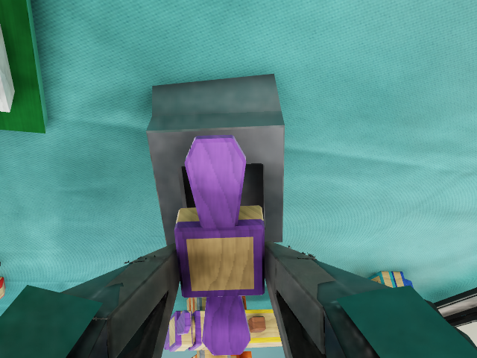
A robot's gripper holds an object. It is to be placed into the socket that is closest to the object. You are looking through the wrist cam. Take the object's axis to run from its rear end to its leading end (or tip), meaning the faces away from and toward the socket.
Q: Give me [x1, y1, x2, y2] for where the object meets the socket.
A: [130, 130, 290, 290]
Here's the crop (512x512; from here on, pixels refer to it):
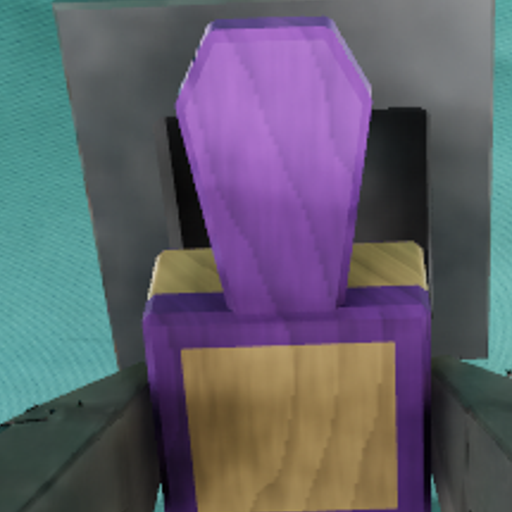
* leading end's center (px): [295, 351]
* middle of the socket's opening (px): [299, 226]
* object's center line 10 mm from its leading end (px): [294, 400]
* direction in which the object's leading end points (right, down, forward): [-0.02, -0.44, 0.90]
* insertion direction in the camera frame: [-0.01, -0.54, 0.84]
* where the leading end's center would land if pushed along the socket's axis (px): [299, 263]
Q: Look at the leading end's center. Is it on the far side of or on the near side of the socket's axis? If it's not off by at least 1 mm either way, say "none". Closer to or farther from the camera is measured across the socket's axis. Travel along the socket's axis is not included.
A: far side
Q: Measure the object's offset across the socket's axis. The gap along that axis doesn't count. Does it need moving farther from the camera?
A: No.
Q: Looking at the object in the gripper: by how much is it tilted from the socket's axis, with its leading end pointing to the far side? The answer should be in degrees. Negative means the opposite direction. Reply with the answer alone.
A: 6
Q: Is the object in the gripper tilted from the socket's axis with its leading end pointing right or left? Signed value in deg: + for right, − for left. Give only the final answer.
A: 0
